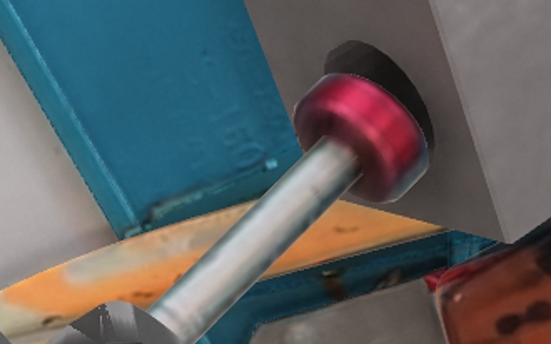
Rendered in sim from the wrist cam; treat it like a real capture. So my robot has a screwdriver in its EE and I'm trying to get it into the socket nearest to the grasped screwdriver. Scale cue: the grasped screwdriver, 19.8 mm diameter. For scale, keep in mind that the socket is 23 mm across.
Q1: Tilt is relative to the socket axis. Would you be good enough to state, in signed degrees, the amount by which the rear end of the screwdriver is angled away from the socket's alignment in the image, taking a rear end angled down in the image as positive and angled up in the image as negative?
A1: +11°

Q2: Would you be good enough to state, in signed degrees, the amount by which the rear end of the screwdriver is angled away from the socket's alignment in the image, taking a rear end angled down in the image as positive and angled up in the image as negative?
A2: +11°

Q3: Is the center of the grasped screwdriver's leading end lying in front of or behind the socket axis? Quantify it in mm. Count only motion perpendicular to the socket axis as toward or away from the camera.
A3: In front, 3.8 mm

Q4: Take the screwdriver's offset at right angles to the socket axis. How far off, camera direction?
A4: 3.8 mm too close to the camera.

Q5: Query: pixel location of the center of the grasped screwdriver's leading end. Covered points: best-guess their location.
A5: (375, 122)

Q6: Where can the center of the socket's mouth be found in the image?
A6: (376, 110)

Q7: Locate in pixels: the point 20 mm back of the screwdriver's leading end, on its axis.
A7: (281, 215)

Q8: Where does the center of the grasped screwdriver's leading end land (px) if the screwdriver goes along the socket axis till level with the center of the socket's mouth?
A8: (394, 110)
